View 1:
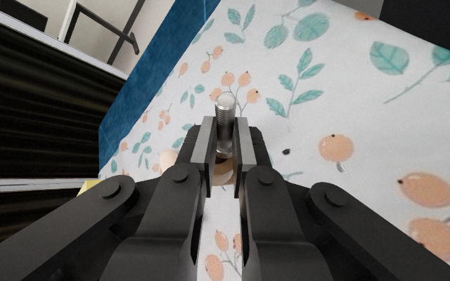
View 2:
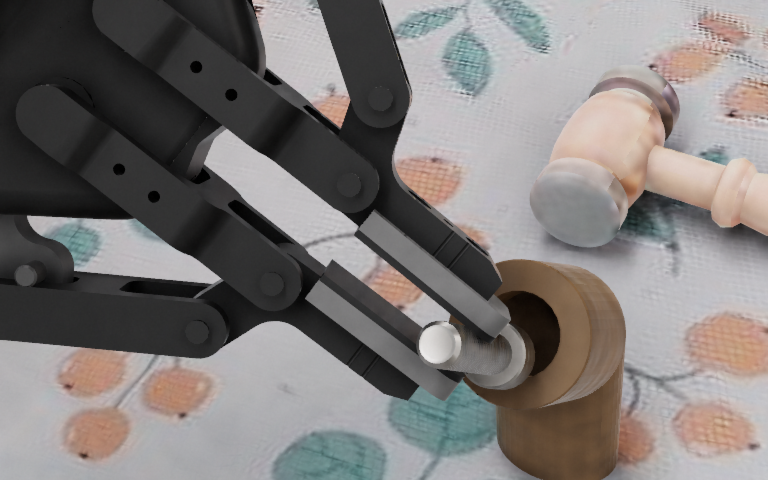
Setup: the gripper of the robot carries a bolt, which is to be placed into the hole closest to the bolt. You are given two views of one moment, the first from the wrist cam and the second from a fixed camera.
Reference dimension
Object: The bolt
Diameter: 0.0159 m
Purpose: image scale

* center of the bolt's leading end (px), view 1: [224, 148]
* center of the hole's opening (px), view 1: [216, 150]
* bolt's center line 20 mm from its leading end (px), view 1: [224, 134]
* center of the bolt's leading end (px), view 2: [503, 355]
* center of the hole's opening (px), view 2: [517, 334]
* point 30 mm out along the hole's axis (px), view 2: [475, 336]
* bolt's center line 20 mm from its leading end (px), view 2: [479, 351]
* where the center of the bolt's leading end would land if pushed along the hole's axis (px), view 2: [506, 355]
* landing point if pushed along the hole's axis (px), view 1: [224, 150]
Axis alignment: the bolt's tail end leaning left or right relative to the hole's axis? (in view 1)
left
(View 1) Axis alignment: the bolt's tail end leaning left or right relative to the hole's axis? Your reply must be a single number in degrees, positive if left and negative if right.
5.1
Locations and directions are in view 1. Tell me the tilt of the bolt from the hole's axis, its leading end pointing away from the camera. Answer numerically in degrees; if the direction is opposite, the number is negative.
1.4
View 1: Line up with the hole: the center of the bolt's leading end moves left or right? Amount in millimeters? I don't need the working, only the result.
6 mm left
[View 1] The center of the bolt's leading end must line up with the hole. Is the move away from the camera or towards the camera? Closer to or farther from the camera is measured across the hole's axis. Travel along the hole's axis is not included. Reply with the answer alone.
towards
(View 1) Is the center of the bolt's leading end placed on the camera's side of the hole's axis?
no
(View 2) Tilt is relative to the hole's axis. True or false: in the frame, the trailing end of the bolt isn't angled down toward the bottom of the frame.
True
